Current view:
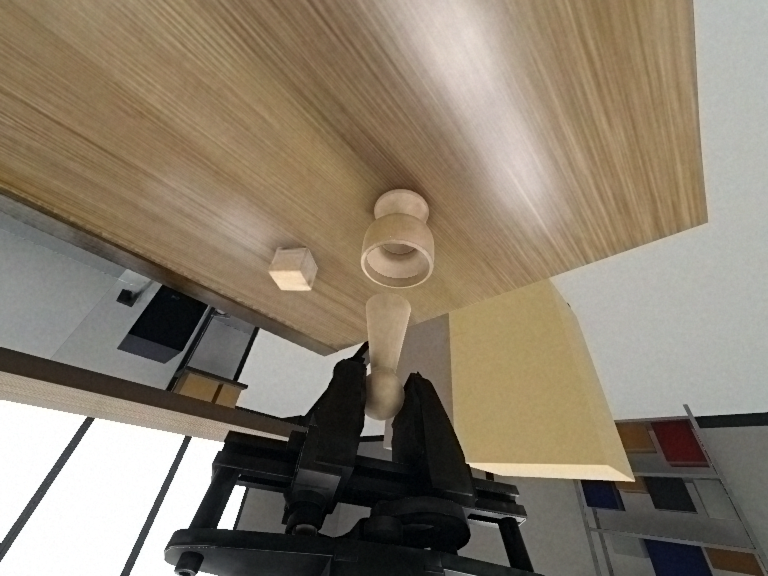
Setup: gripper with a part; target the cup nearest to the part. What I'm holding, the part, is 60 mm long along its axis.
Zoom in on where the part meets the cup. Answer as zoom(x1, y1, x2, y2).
zoom(250, 130, 620, 500)
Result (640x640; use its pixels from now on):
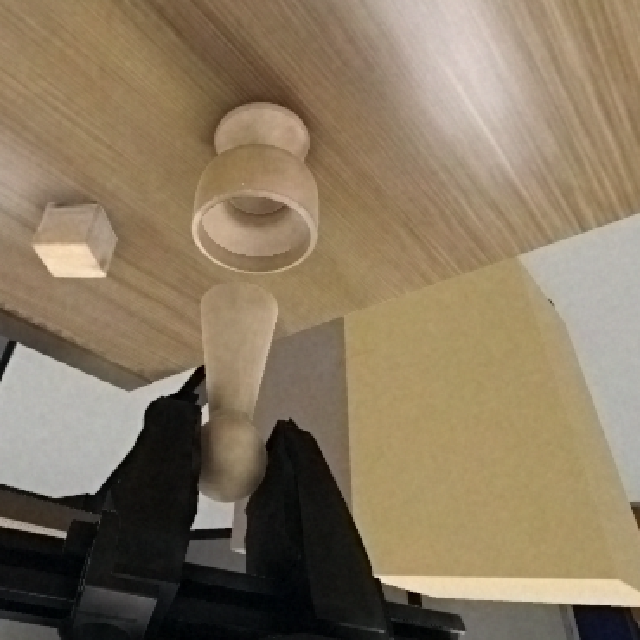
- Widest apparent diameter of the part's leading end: 78 px
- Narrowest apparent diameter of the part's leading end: 51 px
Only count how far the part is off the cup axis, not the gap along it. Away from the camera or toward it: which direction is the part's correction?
Away from the camera.
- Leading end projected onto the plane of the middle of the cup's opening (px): (248, 223)
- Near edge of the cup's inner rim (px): (258, 196)
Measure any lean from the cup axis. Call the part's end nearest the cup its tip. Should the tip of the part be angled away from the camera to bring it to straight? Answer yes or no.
no
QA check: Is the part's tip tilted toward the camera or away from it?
The tip is tilted 8° away from the camera.
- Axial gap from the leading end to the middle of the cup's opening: 36.6 mm
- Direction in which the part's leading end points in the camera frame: [0.07, -0.71, 0.70]
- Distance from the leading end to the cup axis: 7.5 mm
